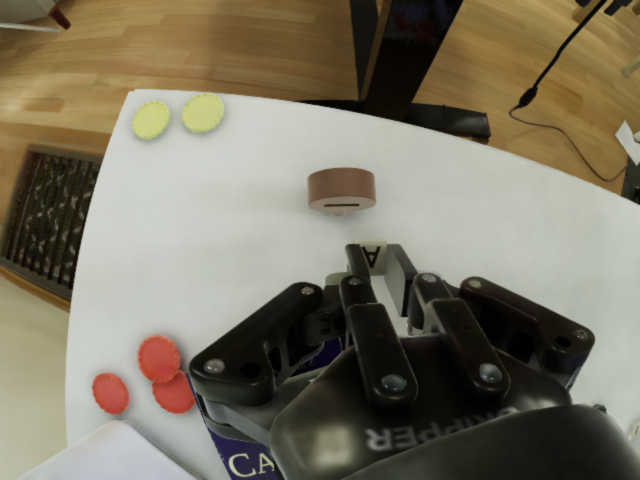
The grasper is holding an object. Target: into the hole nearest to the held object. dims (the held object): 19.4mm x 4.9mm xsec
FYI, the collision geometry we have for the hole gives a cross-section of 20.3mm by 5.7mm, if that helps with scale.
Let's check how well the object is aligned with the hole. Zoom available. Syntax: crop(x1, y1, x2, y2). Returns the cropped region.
crop(280, 150, 450, 320)
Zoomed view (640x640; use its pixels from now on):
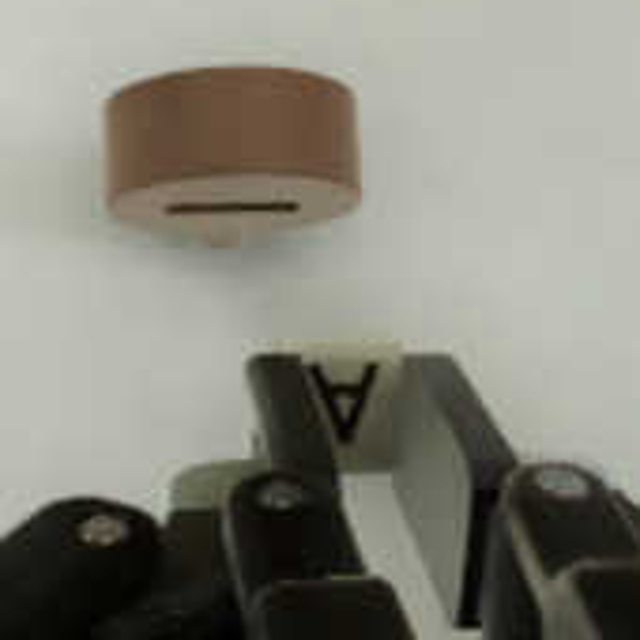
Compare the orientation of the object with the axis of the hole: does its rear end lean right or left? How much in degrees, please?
Left, 1°
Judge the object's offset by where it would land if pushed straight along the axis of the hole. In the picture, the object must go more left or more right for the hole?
More left
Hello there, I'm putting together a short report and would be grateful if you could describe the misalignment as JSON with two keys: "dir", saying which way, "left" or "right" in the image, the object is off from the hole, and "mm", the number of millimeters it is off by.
{"dir": "right", "mm": 14.5}
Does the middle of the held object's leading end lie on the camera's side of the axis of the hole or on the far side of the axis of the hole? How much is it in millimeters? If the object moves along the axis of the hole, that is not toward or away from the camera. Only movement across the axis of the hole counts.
Unclear from this view: somewhere between 11.0 mm to the camera's side and 0.0 mm. A closer look or another angle would help.
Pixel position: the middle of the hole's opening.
(233, 208)
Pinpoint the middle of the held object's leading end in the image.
(339, 337)
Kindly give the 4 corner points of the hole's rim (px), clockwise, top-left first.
(166, 204), (303, 202), (298, 211), (165, 213)
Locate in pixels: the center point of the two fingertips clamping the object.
(344, 422)
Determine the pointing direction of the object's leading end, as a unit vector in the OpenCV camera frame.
[-0.02, -0.99, 0.14]
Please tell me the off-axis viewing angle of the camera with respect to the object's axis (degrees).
82°
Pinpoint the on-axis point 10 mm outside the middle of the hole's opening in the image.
(236, 273)
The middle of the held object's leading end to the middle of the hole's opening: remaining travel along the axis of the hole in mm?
21.1 mm
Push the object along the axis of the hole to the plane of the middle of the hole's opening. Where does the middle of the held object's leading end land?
(331, 192)
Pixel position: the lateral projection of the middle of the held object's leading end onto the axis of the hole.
(239, 348)
